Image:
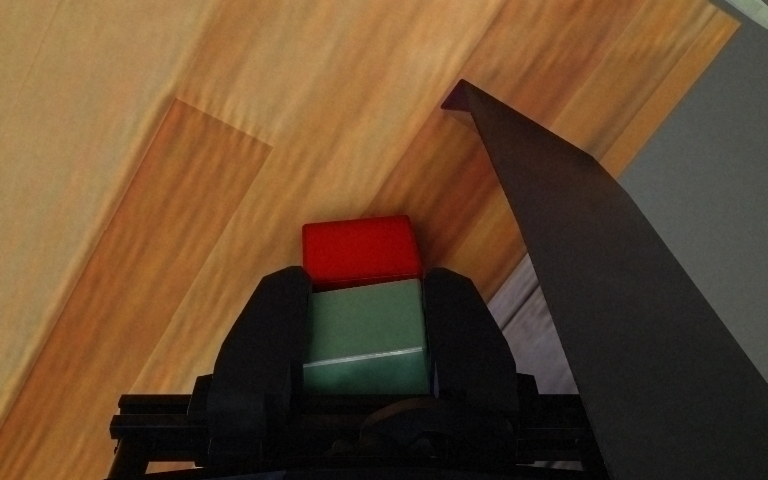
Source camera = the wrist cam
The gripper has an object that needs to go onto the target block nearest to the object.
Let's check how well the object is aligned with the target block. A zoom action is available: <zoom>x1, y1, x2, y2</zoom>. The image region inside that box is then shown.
<zoom>210, 150, 500, 440</zoom>
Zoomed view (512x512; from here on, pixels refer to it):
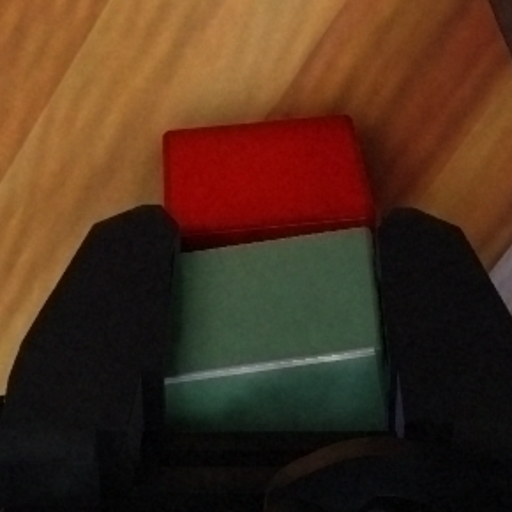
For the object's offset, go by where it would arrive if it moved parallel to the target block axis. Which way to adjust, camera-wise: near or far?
Far.
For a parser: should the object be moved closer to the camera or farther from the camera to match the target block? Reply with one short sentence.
It should be moved farther from the camera.
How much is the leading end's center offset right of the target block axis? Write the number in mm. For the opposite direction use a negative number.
0.0
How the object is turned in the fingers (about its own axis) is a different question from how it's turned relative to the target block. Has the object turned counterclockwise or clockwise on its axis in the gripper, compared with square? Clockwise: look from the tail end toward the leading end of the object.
counterclockwise
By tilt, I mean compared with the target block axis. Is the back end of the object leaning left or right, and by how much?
Left, 4°
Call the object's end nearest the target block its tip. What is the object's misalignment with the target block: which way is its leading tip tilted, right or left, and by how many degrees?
Right, 4 degrees
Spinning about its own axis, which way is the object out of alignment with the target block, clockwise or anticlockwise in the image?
It's out anticlockwise.
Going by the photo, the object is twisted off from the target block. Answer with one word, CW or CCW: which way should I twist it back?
CW
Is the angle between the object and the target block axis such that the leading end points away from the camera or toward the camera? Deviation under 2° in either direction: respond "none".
away
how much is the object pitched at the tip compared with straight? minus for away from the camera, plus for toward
-3°
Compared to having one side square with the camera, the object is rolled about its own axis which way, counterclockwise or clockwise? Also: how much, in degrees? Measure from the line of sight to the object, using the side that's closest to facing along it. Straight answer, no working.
counterclockwise, 10°
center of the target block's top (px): [277, 306]
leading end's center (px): [279, 328]
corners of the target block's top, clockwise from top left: [163, 232], [376, 212], [382, 375], [183, 395]
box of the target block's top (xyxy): [163, 212, 382, 395]
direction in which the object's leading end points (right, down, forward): [-0.02, -0.48, 0.88]
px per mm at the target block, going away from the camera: 5.6
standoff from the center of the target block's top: 10.6 mm
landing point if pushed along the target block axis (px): [273, 284]
